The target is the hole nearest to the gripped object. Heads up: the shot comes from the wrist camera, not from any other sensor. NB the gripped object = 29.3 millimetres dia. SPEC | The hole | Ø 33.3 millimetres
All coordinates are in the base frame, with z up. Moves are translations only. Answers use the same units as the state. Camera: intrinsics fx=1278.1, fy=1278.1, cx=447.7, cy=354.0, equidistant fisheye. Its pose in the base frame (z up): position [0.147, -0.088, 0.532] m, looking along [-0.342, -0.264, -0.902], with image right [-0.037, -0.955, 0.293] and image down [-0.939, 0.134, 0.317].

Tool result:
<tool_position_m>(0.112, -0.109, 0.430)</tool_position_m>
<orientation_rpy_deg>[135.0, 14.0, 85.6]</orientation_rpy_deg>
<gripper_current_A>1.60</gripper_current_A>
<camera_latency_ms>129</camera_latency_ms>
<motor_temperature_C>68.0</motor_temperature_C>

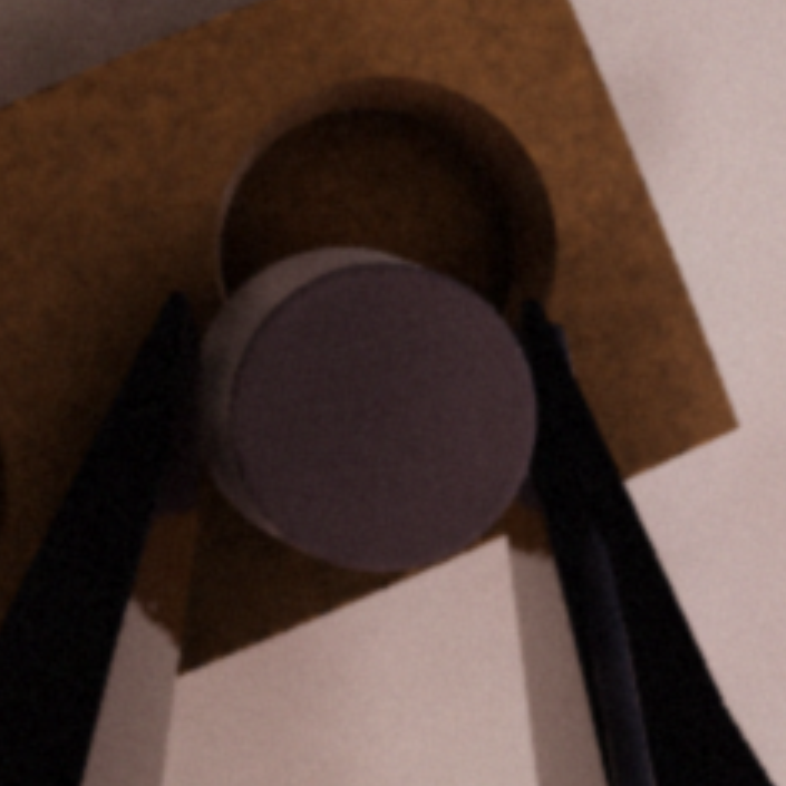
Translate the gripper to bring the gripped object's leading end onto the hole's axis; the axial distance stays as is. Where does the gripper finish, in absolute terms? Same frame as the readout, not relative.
(0.126, -0.115, 0.426)
